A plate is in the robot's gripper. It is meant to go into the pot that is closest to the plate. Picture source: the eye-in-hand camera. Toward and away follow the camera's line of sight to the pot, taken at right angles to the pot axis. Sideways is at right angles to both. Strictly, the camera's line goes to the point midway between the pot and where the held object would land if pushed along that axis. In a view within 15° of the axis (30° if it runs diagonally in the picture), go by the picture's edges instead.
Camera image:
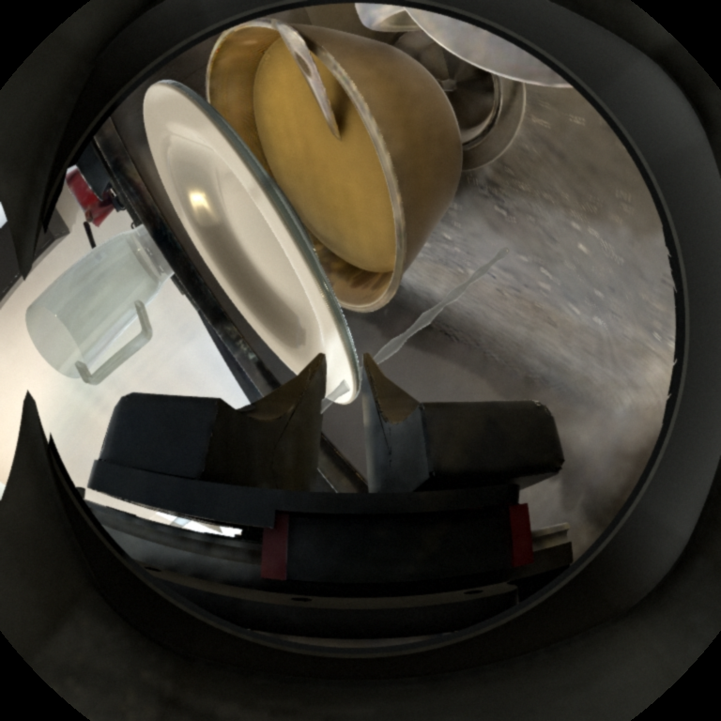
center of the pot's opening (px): (278, 179)
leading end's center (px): (265, 234)
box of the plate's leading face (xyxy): [217, 148, 328, 311]
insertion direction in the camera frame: [0.74, -0.61, 0.27]
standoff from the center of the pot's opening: 22.5 mm
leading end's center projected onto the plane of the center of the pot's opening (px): (295, 217)

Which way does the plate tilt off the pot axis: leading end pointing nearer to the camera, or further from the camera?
further

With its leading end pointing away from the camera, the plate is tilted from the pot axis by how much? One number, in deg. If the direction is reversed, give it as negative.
3

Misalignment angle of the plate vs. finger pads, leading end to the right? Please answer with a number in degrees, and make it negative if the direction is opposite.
46

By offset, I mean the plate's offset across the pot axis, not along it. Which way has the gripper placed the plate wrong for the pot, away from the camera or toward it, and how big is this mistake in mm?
Away from the camera, 5.8 mm.

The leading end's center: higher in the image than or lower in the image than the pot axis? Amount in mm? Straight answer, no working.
26.8 mm lower
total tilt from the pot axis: 3°
